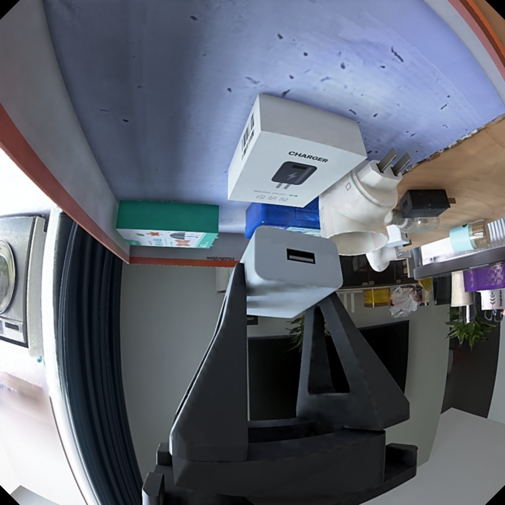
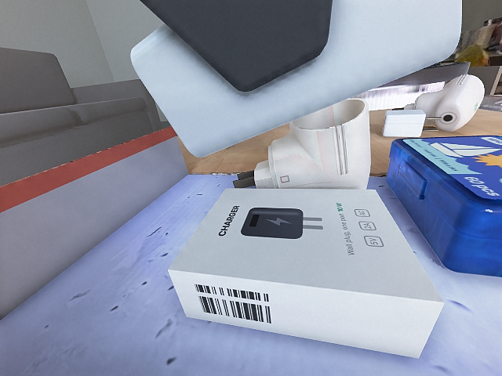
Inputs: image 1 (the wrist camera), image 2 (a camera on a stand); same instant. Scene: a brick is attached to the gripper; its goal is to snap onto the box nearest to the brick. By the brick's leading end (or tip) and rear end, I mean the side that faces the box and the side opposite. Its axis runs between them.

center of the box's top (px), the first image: [288, 179]
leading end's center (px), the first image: [279, 257]
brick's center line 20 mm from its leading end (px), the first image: [280, 294]
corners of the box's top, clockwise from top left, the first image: [260, 129], [368, 157], [303, 207], [227, 200]
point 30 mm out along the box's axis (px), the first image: [292, 230]
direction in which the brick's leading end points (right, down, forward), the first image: [0.02, -0.86, 0.51]
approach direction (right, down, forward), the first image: [-0.02, -0.98, 0.19]
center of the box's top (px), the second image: [290, 222]
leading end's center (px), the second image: [297, 100]
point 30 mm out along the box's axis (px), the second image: [288, 145]
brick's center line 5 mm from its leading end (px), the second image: [291, 80]
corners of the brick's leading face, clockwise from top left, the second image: [235, 116], [379, 49], [458, 60], [198, 162]
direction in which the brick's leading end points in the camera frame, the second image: [0.43, 0.78, 0.46]
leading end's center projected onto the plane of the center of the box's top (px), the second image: [298, 234]
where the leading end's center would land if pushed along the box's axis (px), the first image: [275, 180]
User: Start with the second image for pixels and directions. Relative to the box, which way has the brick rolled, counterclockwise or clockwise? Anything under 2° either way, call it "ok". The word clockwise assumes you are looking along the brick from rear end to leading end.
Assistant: ok
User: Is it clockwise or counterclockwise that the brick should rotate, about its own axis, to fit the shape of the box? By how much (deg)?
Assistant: clockwise, 1°
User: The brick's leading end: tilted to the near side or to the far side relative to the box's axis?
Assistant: far side
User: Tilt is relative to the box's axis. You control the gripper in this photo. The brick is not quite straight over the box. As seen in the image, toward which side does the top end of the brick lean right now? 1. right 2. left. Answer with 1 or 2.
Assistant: 2
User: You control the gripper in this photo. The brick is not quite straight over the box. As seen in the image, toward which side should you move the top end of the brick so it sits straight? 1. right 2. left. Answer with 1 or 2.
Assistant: 1
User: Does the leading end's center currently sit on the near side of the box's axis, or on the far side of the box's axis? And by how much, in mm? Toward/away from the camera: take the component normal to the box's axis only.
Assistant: near side, 7 mm
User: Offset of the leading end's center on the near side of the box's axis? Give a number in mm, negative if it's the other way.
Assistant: 7
